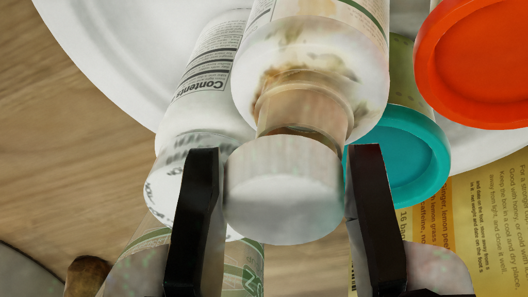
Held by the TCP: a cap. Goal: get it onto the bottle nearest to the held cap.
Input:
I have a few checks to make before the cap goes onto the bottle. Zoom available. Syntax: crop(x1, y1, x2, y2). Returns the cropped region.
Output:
crop(160, 0, 390, 230)
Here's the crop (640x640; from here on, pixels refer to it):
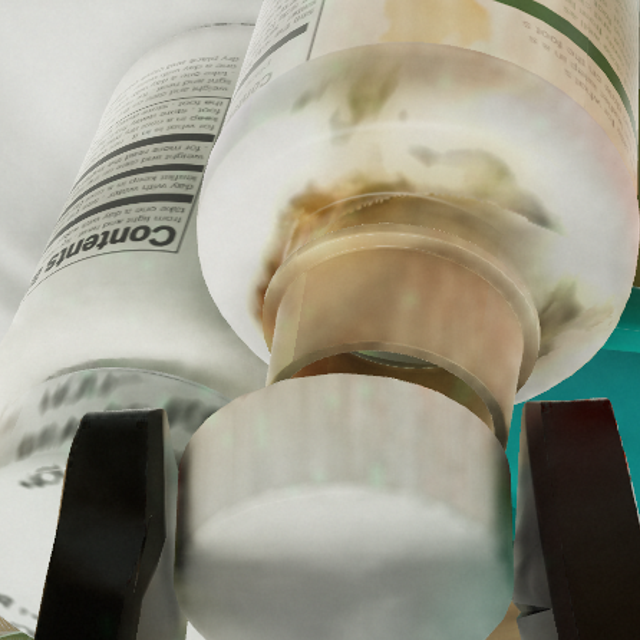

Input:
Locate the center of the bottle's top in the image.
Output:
[383, 429]

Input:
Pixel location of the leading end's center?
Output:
[343, 482]

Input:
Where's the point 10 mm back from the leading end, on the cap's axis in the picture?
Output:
[343, 582]

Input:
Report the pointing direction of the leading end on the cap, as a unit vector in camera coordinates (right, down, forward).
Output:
[0.03, -0.75, 0.66]

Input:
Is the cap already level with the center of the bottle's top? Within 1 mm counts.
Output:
no

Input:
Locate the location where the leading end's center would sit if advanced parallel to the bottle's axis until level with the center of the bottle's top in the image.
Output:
[357, 413]

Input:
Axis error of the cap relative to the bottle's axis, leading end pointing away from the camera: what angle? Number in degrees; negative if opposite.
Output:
+0.7

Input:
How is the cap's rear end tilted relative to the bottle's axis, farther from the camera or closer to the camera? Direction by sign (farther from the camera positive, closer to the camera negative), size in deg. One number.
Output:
-0.7

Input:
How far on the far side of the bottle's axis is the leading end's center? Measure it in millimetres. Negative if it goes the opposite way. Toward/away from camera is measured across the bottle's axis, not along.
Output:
-2

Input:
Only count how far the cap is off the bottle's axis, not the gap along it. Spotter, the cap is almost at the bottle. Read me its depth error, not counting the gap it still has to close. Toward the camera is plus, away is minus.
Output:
+2 mm

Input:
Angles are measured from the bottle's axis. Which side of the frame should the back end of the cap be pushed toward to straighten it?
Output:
Left

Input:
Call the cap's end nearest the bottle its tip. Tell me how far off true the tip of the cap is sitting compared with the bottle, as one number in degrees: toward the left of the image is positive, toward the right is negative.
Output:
8.3°
